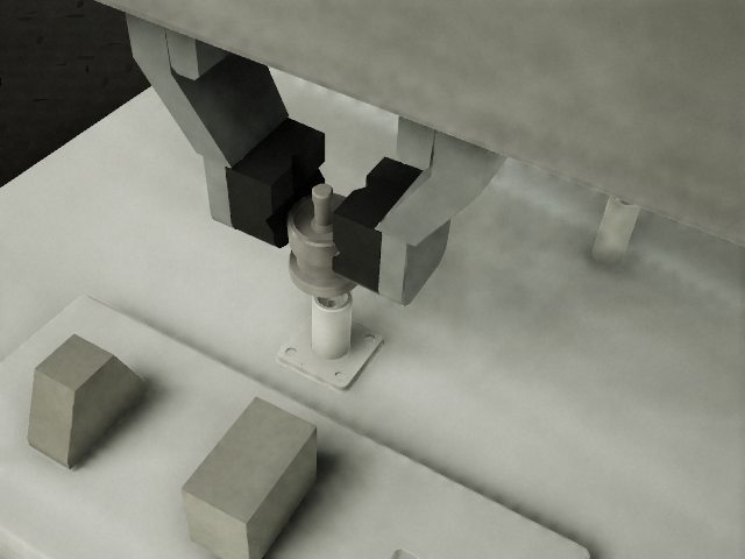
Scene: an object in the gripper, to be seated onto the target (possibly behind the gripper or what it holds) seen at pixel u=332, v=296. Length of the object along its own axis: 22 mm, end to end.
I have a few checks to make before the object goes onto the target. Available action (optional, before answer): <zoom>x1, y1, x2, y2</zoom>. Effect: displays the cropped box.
<zoom>190, 140, 440, 390</zoom>
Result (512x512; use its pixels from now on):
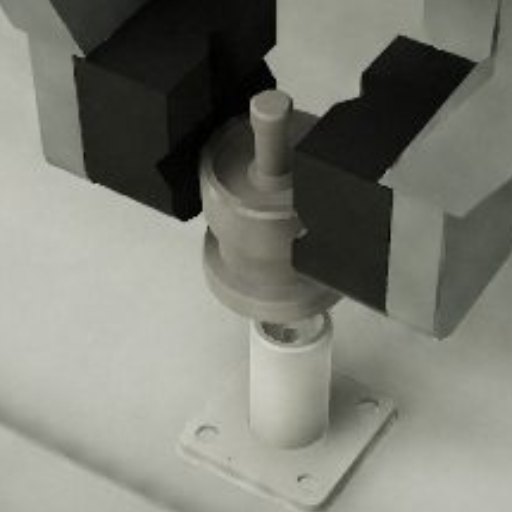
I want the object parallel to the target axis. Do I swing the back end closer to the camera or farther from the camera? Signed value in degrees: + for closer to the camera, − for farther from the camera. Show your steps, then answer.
Leading end at (281, 265)
20 mm back along its center line: (272, 118)
If it were straight, that would be at (284, 100)
The difference has a component of 16.5 px closer to the camera
At about 7.22 px/mm, that's 16.5 / 7.22 = 2.3 mm
Its back end leans asin(2.3 / 20) = 7° that way, so its leading end points farther from the camera
Answer: -7
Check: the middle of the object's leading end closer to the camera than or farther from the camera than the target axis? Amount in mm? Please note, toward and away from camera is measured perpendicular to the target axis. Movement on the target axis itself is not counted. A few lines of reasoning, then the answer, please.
Leading end at (281, 265), target at (291, 320)
Gap along the axis ≈ 9.6 mm
Pushed straight on, it lands at (279, 334)
Its miss has a component of 14.6 px closer to the camera
Scale that way ≈ 7.19 px/mm
Offset = 14.6 / 7.19 = 2.0 mm
Answer: closer, 2.0 mm
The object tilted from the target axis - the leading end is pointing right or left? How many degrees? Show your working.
Leading end at (281, 265)
20 mm back along its center line: (272, 118)
If it were straight, that would be at (284, 100)
The difference has a component of 11.7 px left
At about 11.48 px/mm, that's 11.7 / 11.48 = 1.0 mm
Its back end leans asin(1.0 / 20) = 3° that way, so its leading end points right
Answer: right, 3 deg
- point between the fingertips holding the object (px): (283, 218)
